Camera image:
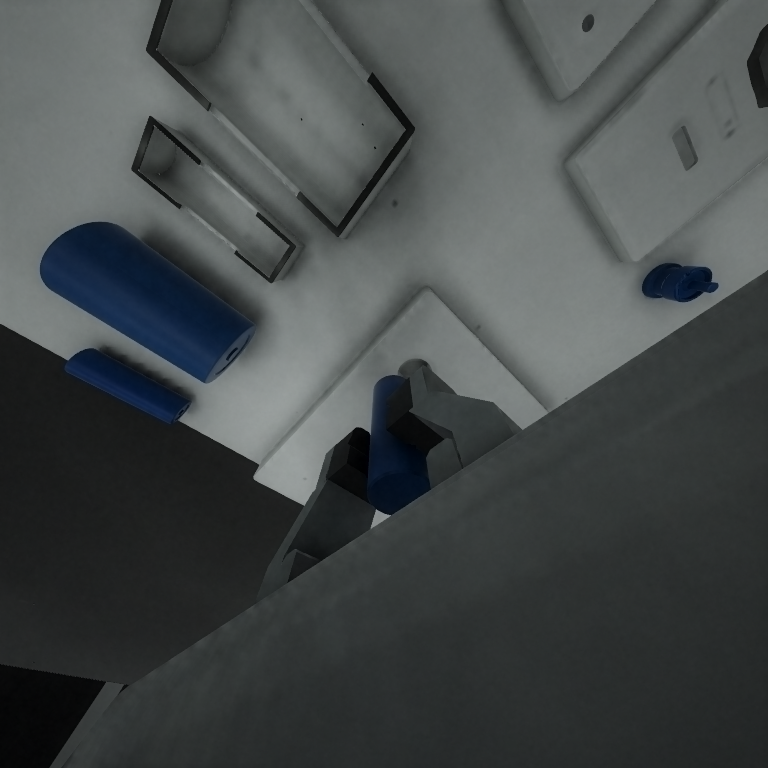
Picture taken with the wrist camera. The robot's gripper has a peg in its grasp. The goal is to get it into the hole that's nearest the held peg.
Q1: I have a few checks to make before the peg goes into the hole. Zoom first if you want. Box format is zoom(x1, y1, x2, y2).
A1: zoom(310, 280, 530, 500)
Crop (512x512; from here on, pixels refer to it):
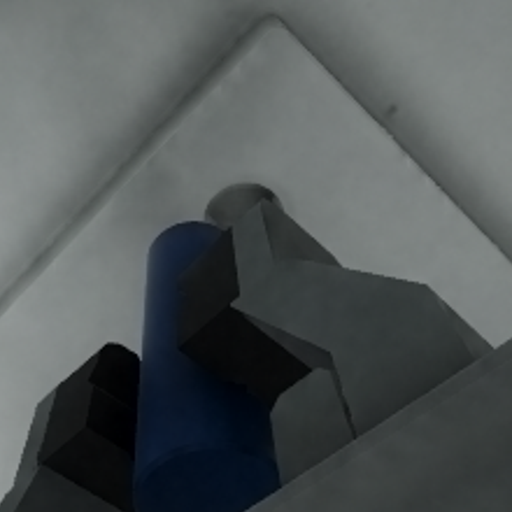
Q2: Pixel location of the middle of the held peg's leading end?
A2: [192, 261]
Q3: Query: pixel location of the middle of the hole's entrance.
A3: [244, 220]
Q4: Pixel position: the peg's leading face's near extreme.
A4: [184, 220]
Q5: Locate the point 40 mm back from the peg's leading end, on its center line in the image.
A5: [205, 432]
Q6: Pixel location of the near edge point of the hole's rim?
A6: [239, 183]
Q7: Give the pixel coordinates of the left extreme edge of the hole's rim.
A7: [204, 227]
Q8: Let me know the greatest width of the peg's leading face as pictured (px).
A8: 92 px
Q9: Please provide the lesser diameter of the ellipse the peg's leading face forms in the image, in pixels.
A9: 79 px
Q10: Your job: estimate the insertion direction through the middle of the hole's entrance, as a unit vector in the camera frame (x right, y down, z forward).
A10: [-0.01, -0.48, 0.88]
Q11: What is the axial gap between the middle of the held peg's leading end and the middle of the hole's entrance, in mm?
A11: 20.9 mm
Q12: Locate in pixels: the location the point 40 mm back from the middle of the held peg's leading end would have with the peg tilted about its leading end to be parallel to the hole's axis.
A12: [205, 434]
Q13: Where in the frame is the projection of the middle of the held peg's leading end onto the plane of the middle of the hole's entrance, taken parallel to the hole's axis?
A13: [189, 210]
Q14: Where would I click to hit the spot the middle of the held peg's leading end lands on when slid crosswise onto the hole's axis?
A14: [257, 272]
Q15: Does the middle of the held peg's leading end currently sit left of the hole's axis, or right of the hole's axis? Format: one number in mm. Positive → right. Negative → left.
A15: -10.9
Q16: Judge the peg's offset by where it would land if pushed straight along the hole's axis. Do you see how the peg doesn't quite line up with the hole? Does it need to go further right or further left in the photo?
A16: It needs to go further right.
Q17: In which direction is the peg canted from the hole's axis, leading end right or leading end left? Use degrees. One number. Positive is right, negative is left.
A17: 0
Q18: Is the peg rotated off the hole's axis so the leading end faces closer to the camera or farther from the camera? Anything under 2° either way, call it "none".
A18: none
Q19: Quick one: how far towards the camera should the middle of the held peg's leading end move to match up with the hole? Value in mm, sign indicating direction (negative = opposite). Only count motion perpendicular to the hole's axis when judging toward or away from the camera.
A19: -4.5
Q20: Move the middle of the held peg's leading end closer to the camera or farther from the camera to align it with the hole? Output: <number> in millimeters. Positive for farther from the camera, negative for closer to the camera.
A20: +4.5
